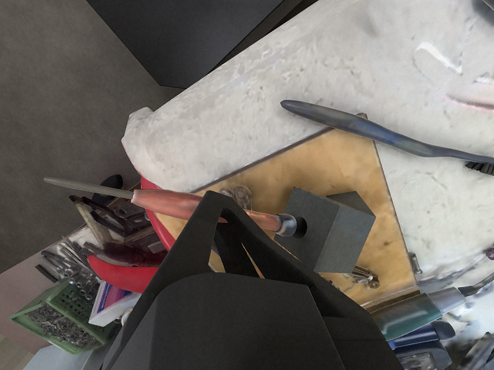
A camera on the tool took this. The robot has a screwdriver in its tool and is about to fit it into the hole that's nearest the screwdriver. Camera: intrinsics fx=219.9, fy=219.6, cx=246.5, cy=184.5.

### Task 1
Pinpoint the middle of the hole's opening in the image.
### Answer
(298, 227)
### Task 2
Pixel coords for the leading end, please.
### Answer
(291, 226)
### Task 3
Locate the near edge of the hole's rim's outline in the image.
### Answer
(307, 229)
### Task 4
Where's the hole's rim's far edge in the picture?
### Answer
(290, 225)
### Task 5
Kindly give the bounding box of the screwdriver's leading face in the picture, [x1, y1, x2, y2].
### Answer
[284, 216, 298, 235]
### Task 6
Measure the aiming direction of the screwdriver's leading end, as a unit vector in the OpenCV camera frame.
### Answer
[0.82, 0.23, 0.53]
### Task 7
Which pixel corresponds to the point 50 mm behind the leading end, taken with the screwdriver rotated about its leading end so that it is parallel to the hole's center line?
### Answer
(222, 212)
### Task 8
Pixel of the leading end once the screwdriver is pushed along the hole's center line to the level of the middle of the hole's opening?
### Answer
(301, 228)
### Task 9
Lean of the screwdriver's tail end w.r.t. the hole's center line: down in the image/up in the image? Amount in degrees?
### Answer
0 degrees
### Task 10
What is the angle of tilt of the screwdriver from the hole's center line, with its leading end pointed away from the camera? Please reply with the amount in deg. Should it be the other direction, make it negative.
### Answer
-1
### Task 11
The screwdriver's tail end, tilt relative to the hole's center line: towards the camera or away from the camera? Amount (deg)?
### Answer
Away, 1 degree
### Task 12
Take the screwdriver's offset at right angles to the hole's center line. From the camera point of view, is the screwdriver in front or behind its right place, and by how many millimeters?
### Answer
In front, 2 mm
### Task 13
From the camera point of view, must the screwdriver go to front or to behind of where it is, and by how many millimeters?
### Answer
To behind, 2 mm
